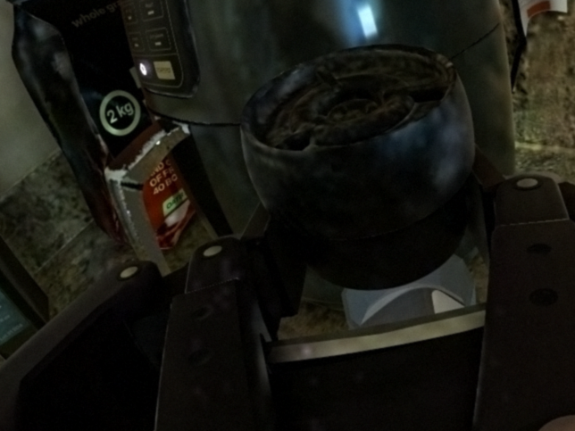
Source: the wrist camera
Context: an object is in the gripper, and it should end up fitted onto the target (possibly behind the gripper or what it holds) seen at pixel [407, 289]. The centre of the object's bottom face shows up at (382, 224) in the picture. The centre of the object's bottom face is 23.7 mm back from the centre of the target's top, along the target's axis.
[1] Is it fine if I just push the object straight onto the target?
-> Not yet. Tilt the object's top 3° further from the camera, pivoting on its lower end. Move the object 2.7 mm to the right and 4.8 mm nearer to the camera. Then push it straight on.
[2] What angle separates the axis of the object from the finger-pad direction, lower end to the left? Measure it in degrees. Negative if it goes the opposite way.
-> 0
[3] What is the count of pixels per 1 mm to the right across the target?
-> 3.3
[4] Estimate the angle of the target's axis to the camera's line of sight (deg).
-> 40°
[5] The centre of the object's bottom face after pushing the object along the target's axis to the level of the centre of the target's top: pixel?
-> (395, 280)
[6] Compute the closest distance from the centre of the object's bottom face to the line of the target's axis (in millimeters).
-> 5.5 mm
